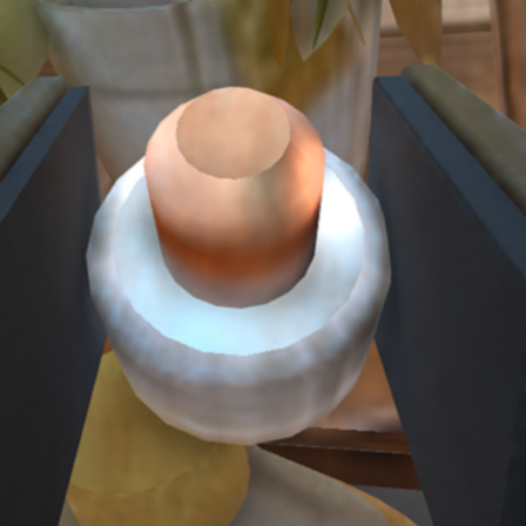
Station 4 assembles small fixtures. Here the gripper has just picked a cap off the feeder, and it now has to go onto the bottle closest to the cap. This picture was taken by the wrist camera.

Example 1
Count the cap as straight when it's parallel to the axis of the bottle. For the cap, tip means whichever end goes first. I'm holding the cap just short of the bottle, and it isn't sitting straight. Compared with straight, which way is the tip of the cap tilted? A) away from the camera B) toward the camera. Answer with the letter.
A
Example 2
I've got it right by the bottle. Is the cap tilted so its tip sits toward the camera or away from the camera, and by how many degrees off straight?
Tip away from the camera, 24°
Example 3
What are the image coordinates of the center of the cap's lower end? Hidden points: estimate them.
(241, 317)
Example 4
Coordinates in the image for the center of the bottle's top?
(135, 411)
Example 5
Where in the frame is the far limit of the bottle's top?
(122, 346)
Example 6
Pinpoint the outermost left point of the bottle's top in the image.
(40, 440)
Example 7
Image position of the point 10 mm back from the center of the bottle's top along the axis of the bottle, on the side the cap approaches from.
(115, 357)
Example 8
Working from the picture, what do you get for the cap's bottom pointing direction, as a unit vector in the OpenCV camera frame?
[0.04, 0.47, 0.88]
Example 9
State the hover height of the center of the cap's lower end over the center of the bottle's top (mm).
12
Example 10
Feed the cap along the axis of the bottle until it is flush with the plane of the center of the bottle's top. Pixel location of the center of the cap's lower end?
(256, 383)
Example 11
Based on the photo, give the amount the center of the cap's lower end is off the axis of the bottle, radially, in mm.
16
